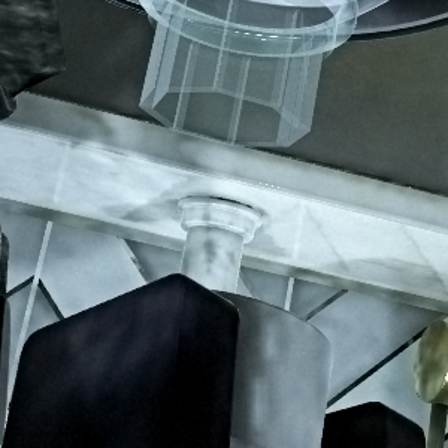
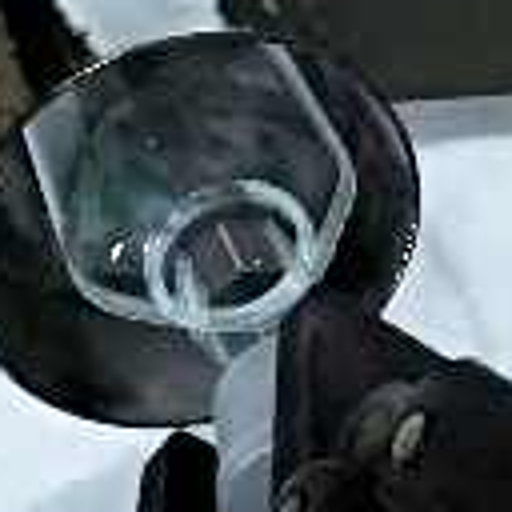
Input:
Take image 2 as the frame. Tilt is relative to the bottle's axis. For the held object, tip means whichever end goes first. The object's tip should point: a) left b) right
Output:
a

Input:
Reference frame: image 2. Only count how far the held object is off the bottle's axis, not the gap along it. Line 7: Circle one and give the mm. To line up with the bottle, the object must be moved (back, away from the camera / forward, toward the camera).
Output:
Back, away from the camera, 3.1 mm

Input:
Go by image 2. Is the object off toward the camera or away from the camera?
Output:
toward the camera
